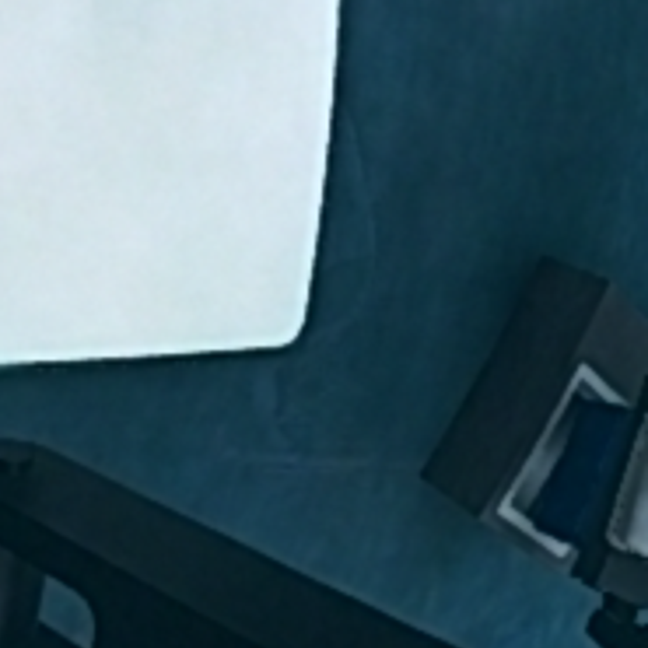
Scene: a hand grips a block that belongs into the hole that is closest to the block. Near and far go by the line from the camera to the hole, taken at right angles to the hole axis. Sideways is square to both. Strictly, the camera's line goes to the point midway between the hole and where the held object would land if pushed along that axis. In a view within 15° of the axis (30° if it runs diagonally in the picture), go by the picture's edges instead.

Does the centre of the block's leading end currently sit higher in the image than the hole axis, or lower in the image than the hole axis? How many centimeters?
Lower, 0.1 cm
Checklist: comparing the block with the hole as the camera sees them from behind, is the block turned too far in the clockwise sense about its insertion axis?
No
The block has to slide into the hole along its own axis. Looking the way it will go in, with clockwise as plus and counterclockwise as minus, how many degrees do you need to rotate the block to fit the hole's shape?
+6°
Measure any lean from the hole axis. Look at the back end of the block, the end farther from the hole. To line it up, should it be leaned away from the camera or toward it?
Away
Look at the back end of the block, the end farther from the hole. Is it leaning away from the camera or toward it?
Toward it
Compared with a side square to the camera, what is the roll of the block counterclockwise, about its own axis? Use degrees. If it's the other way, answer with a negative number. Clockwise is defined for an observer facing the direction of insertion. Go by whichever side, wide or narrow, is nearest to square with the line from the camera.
-8
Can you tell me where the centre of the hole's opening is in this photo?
(574, 464)
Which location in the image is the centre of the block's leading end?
(600, 484)
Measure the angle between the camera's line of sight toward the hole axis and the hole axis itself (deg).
56°
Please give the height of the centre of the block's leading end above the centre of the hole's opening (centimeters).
2.1 cm
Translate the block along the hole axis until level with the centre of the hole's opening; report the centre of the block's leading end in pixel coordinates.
(573, 467)
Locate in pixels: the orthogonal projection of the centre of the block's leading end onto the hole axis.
(602, 482)
